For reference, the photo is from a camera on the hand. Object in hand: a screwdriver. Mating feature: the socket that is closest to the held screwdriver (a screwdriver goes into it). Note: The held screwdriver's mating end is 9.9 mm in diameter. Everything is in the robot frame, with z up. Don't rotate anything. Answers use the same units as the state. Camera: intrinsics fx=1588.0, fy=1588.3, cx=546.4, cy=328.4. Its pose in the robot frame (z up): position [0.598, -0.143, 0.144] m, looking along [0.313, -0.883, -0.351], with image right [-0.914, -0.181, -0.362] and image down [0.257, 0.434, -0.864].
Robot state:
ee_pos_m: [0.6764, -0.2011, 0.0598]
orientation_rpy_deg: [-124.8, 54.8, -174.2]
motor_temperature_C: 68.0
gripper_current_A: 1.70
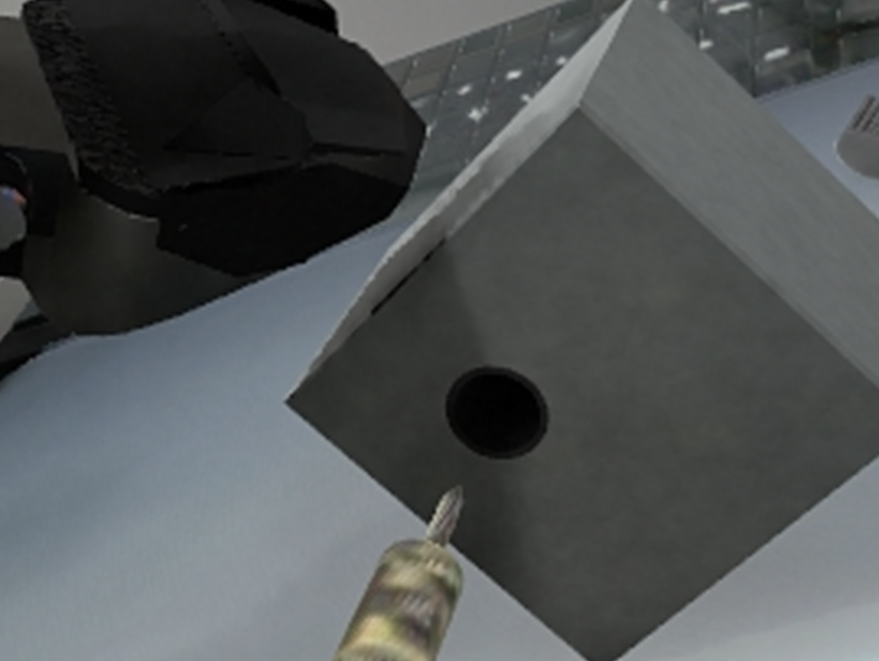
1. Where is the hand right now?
[0.6764, -0.2011, 0.0598]
